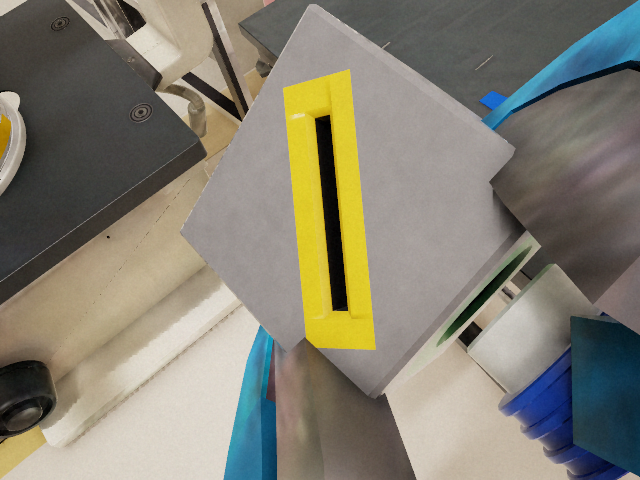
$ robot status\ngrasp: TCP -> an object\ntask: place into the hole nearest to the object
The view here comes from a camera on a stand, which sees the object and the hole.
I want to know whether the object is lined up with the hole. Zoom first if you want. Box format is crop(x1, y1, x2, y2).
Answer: crop(420, 170, 610, 360)
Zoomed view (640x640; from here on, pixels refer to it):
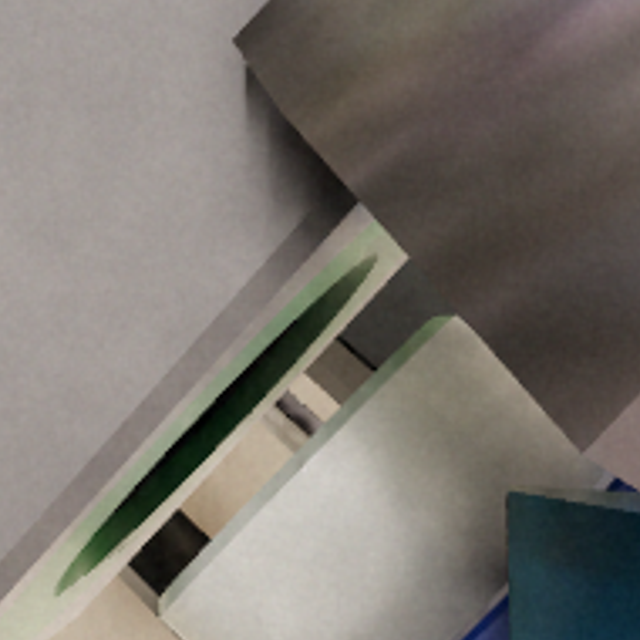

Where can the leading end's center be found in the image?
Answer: [295, 460]

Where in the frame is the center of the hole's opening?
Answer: [212, 426]

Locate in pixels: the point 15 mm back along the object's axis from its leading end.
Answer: [456, 602]

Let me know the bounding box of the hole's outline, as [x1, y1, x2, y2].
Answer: [59, 258, 369, 585]

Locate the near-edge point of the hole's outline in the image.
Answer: [199, 417]

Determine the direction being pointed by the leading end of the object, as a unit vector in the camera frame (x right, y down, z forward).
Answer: [-0.67, -0.65, 0.36]

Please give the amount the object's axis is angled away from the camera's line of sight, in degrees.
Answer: 89 degrees

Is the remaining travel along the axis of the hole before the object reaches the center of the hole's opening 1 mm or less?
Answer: No

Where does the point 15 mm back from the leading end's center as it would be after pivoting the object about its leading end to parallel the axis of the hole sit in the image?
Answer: [457, 601]

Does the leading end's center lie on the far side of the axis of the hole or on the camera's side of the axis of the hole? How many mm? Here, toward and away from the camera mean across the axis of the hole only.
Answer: Unclear from this view: somewhere between 8.0 mm to the camera's side and 9.0 mm to the far side. A closer look or another angle would help.

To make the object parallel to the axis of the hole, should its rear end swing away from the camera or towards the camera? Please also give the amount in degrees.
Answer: 0 degrees
